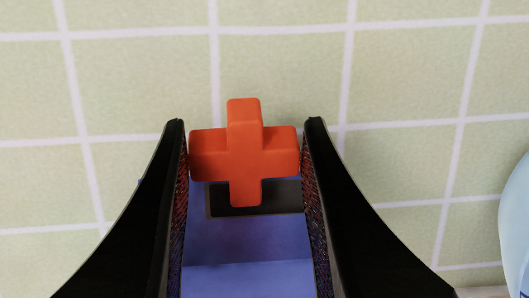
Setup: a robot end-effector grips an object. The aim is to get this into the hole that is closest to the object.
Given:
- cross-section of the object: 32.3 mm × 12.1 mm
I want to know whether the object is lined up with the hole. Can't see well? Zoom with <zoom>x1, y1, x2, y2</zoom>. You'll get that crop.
<zoom>100, 0, 360, 260</zoom>
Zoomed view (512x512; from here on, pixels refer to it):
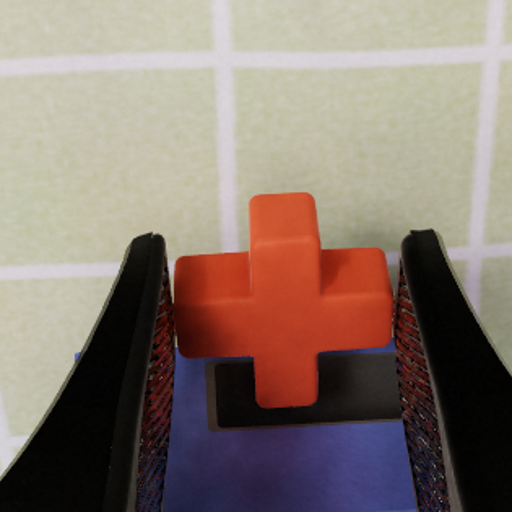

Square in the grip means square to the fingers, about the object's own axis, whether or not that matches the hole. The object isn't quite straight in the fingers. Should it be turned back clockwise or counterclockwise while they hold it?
It should be turned back clockwise, 2 degrees.

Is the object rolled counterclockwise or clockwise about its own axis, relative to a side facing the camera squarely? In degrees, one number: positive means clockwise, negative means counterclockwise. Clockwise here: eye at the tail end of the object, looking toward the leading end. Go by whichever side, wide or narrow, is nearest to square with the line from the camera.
-3

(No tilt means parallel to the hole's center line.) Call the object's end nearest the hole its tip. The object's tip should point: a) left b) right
a

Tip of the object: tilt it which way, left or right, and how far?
2° to the left

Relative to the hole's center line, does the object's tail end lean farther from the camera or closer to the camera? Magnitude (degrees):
farther, 8°

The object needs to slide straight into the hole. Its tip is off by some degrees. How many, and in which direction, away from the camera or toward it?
8 degrees, toward the camera.

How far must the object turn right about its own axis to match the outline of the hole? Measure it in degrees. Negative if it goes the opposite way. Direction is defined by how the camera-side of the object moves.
2
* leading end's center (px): [285, 383]
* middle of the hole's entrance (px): [318, 390]
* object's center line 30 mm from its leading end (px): [284, 232]
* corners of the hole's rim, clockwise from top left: [214, 363], [413, 354], [426, 416], [217, 428]
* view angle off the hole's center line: 38°
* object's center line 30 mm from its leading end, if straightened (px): [290, 251]
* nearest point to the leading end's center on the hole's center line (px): [319, 384]
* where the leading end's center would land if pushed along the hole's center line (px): [284, 388]
